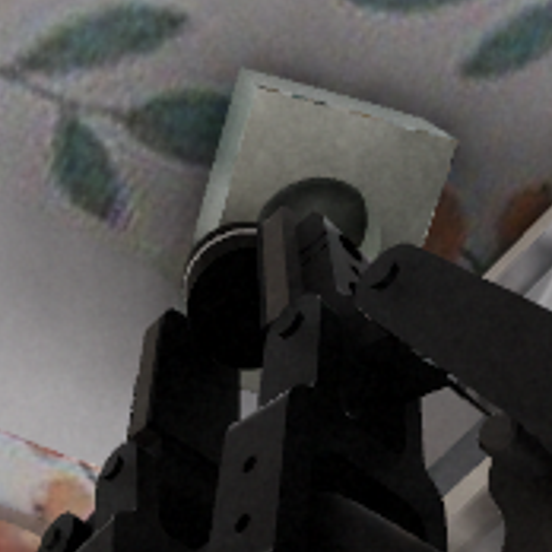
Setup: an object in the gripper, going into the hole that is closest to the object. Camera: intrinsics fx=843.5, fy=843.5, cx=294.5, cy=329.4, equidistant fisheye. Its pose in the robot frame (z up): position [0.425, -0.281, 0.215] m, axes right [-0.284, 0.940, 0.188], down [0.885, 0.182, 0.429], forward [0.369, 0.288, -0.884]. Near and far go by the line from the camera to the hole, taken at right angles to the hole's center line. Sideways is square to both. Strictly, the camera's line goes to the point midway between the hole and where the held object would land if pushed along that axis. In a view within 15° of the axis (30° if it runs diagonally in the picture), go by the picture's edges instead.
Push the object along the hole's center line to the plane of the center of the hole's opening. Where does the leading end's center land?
(235, 259)

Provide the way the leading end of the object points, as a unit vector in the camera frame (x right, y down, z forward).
[-0.19, -0.42, 0.89]

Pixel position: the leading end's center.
(241, 275)

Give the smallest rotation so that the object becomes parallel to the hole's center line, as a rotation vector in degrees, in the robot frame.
[0, 1, 0]

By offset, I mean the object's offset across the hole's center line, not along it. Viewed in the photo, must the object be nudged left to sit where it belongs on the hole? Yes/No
No

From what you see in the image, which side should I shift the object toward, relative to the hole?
The right

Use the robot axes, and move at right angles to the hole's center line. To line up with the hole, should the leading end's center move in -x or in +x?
-x

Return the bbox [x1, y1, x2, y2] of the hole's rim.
[251, 177, 380, 302]

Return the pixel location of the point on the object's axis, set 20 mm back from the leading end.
(254, 310)

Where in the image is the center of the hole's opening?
(316, 241)

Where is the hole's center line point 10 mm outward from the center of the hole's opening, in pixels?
(326, 256)
